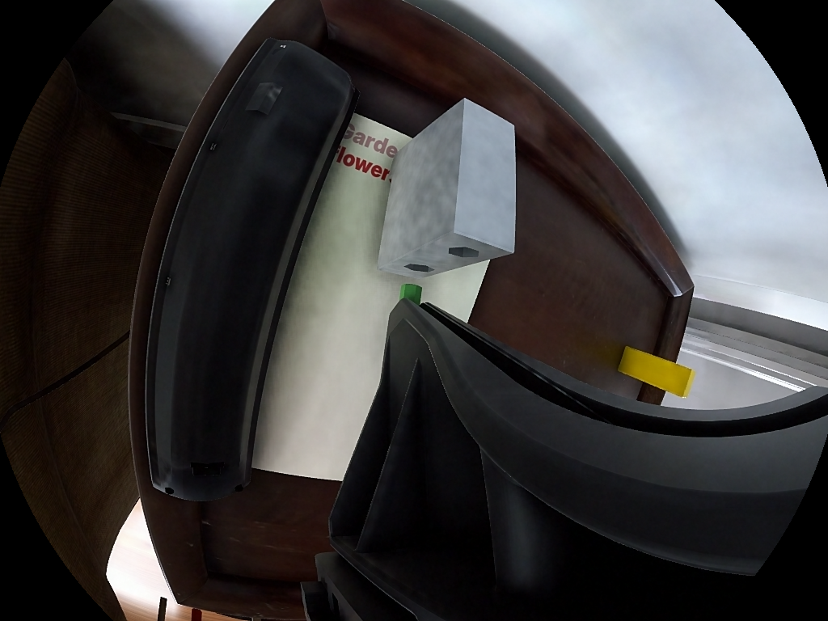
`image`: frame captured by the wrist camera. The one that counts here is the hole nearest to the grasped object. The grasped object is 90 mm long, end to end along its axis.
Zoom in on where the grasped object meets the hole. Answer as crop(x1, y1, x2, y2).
crop(370, 230, 470, 330)
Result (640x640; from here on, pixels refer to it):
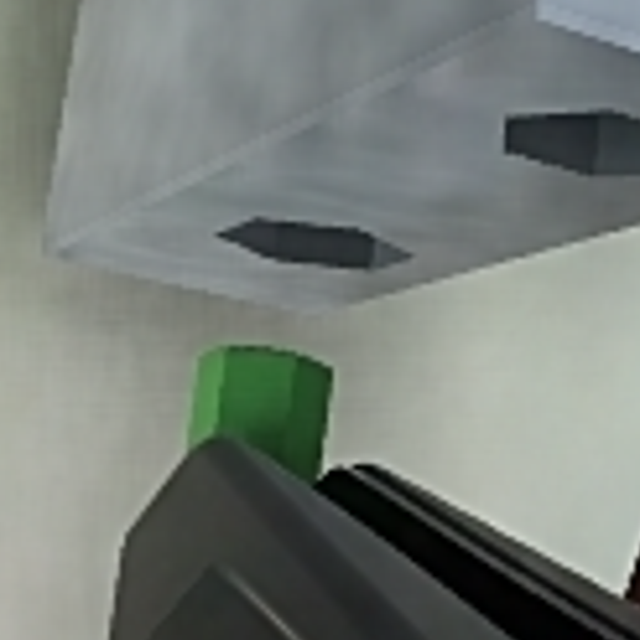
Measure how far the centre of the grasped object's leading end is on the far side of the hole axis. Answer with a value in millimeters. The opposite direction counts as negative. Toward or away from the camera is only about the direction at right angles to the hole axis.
3.6
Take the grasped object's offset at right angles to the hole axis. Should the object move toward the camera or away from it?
toward
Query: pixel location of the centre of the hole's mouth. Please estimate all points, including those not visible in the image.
(315, 245)
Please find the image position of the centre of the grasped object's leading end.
(267, 358)
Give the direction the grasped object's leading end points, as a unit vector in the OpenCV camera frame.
[0.13, -0.98, 0.12]
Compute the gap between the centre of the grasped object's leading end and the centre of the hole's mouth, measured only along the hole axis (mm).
6.1 mm
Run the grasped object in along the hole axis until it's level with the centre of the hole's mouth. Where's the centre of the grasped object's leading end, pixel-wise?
(280, 255)
